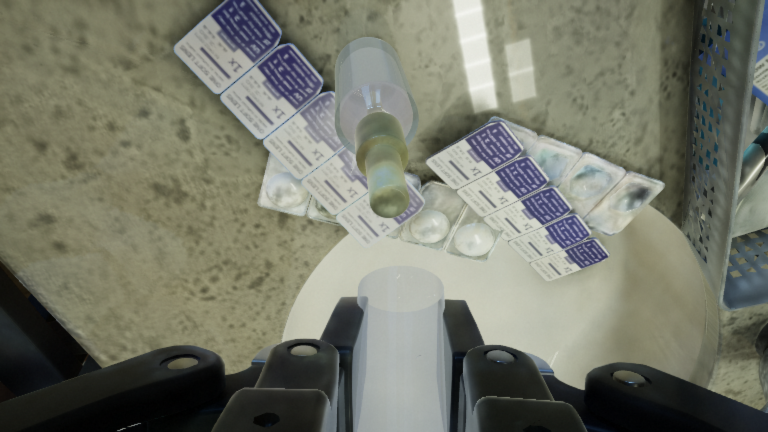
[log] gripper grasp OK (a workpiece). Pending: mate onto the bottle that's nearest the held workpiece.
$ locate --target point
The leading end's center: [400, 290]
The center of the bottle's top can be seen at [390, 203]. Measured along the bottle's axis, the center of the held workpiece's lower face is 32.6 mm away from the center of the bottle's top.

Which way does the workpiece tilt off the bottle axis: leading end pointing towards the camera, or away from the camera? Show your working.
Leading end at [400, 290]
30 mm back along its center line: [400, 412]
If it were straight, that would be at [415, 392]
The difference has a component of 22.8 px away from the camera
At about 3.07 px/mm, that's 22.8 / 3.07 = 7.4 mm
Its back end leans asin(7.4 / 30) = 14° that way, so its leading end points towards the camera
Final answer: towards
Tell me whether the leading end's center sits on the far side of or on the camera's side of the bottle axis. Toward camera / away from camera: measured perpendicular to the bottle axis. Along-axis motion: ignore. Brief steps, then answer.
Leading end at [400, 290], bottle at [390, 203]
Gap along the axis ≈ 32.6 mm
Pushed straight on, it lands at [390, 217]
Its miss has a component of 14.0 px away from the camera
Scale that way ≈ 2.8 px/mm
Offset = 14.0 / 2.8 = 5.0 mm
Final answer: far side
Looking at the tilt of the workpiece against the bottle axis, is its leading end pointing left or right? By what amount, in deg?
7° right
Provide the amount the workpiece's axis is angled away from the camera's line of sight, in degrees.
57
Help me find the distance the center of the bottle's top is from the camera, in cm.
14.8 cm
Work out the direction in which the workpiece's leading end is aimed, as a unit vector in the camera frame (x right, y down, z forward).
[0.03, -0.75, 0.66]
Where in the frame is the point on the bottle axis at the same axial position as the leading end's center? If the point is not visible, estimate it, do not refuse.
[401, 274]
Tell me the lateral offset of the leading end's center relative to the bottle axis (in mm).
5.1
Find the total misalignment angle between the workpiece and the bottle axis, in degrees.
16
